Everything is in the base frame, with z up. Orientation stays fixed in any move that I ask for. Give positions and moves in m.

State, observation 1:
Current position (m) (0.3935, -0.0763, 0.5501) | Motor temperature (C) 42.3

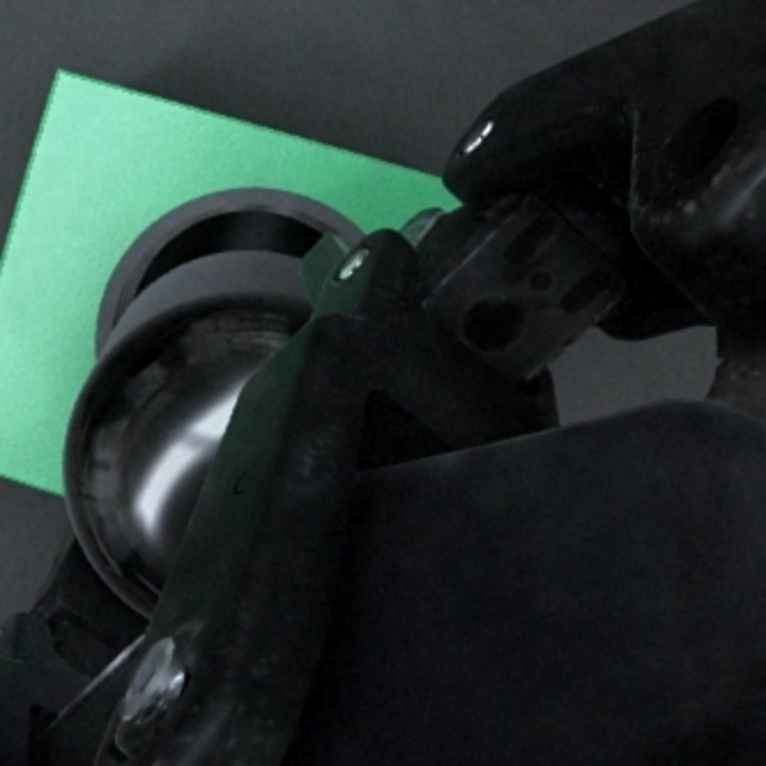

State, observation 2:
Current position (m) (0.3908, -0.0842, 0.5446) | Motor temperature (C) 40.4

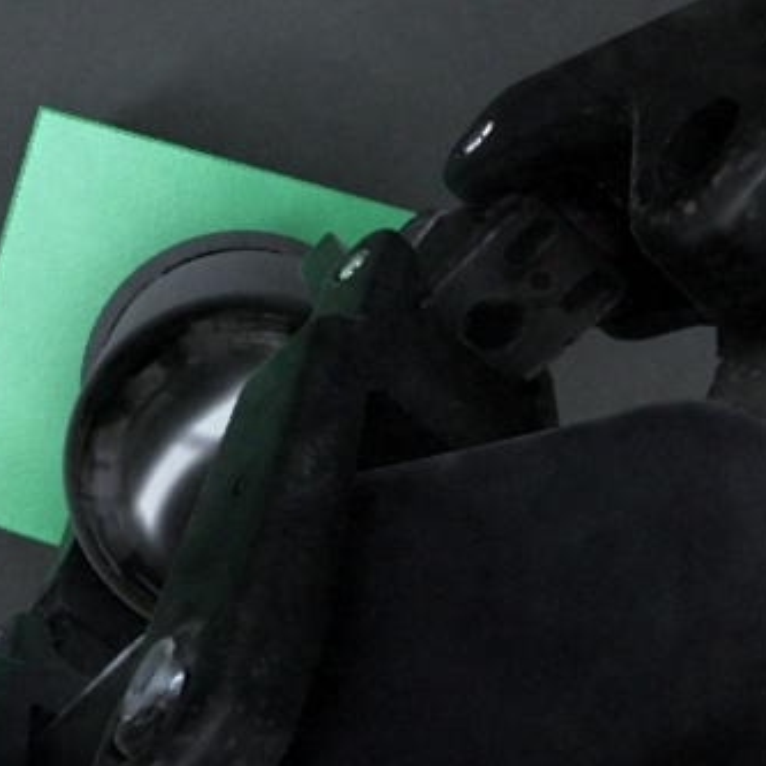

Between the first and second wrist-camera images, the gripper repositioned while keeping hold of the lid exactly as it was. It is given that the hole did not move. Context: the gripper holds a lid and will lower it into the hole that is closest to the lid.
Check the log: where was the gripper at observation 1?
(0.3935, -0.0763, 0.5501)

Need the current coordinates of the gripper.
(0.3908, -0.0842, 0.5446)
